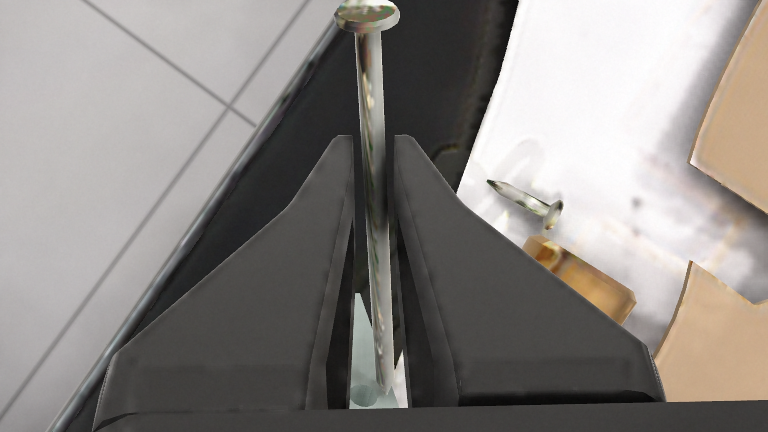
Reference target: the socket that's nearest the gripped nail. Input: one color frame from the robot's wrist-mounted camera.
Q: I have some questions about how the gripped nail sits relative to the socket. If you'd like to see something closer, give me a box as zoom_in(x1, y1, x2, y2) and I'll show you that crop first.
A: zoom_in(310, 300, 440, 430)
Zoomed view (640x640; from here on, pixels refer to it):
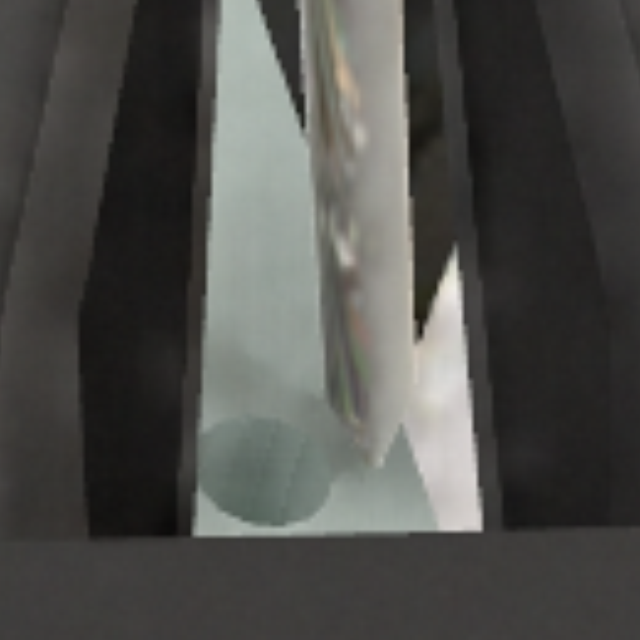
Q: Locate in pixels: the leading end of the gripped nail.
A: (373,461)
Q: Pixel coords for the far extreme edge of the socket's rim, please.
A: (279,419)
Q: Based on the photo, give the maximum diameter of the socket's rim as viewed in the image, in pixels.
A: 143
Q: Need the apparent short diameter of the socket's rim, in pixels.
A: 106
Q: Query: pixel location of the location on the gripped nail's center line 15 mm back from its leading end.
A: (361,220)
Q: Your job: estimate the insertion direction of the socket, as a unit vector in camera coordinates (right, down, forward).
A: [-0.21, 0.78, 0.59]
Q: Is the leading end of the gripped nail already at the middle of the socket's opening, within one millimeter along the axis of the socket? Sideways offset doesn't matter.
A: yes
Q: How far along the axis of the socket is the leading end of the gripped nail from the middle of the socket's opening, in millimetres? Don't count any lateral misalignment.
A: 0.6 mm
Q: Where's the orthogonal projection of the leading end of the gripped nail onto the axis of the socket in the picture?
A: (265,461)
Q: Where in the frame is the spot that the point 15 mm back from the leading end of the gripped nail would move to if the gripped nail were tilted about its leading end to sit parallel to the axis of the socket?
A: (450,221)
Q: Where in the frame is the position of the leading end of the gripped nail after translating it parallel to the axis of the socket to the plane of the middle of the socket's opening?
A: (370,470)
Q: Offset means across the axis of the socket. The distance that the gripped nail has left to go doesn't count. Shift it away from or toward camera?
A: Toward
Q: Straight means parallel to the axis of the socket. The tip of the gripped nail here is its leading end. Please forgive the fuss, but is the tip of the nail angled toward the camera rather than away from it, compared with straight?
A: No
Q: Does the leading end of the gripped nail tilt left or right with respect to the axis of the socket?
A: right
